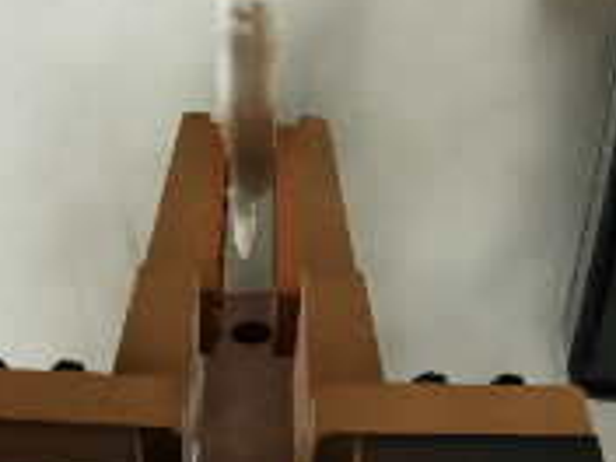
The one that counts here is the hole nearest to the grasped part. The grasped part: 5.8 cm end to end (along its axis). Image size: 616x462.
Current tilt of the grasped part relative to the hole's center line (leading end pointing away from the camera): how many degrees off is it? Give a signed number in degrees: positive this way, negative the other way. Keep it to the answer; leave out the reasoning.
+7
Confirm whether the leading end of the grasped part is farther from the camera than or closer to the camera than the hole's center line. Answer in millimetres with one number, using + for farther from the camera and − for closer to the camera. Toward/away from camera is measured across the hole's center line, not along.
+9.1
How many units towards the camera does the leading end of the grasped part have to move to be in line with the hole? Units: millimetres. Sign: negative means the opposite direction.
+9.1
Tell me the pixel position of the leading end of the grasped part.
(244, 256)
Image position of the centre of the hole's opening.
(250, 333)
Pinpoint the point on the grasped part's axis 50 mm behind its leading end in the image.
(247, 36)
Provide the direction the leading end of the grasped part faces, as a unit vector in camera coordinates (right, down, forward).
[-0.02, 0.56, 0.83]
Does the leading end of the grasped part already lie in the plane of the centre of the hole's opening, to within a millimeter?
No
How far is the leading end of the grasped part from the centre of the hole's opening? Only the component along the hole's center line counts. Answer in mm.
9.1 mm
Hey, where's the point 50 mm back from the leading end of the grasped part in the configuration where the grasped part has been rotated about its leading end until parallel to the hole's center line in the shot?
(200, 11)
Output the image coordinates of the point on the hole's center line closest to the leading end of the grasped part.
(244, 299)
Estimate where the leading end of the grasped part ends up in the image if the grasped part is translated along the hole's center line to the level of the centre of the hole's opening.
(250, 290)
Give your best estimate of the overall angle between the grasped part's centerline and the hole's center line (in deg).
9°
